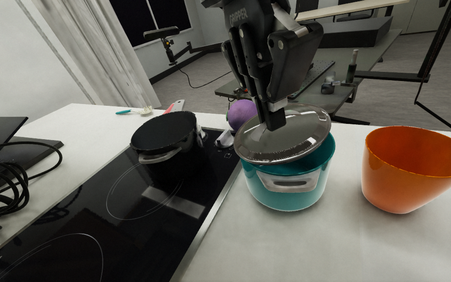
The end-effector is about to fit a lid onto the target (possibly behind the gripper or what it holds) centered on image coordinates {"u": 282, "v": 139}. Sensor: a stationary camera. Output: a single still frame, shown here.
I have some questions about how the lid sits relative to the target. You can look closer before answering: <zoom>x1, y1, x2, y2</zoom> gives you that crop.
<zoom>220, 72, 430, 282</zoom>
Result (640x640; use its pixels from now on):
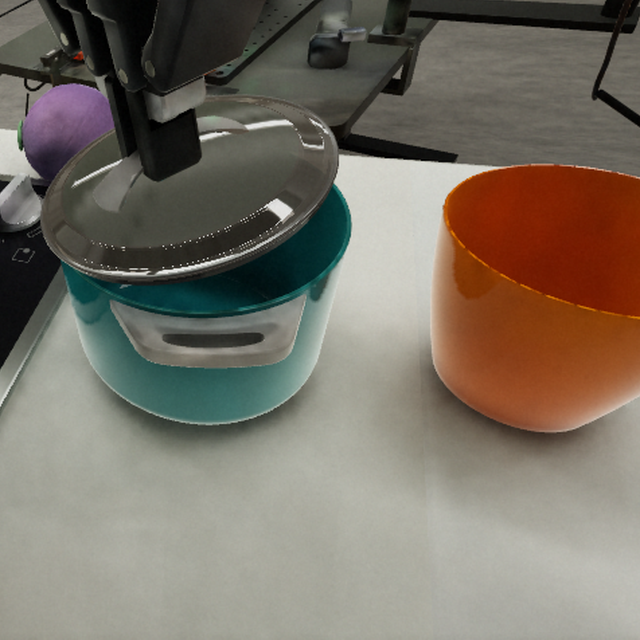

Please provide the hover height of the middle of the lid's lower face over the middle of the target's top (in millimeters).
12.5

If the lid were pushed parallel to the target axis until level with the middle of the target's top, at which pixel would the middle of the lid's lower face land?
(176, 207)

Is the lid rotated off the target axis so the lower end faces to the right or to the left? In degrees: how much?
13° right

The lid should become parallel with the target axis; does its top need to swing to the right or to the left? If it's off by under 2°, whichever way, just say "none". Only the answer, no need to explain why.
Right

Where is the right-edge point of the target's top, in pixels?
(349, 204)

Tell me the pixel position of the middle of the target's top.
(190, 207)

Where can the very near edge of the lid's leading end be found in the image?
(176, 283)

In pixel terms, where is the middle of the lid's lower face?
(175, 182)

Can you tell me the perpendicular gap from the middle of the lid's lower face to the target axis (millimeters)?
5.6
